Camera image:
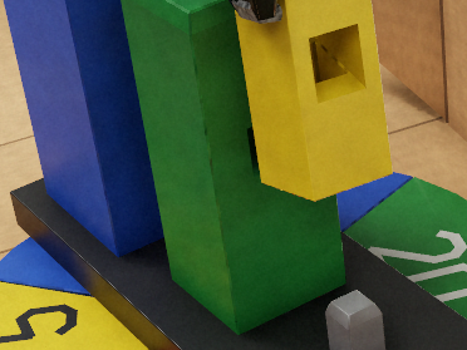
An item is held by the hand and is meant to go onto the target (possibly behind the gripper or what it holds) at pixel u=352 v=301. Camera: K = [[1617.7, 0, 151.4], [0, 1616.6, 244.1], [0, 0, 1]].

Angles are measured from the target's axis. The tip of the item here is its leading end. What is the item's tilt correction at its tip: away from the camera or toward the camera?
The tip needs 13° away from the camera.
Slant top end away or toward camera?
toward
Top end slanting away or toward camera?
away
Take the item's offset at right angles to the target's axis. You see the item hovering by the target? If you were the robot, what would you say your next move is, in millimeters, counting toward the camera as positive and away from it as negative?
-1.8 mm
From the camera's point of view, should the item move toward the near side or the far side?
Toward the far side.
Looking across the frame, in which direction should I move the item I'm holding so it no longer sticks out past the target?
To the right.
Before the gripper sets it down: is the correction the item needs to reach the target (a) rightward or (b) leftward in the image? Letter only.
a
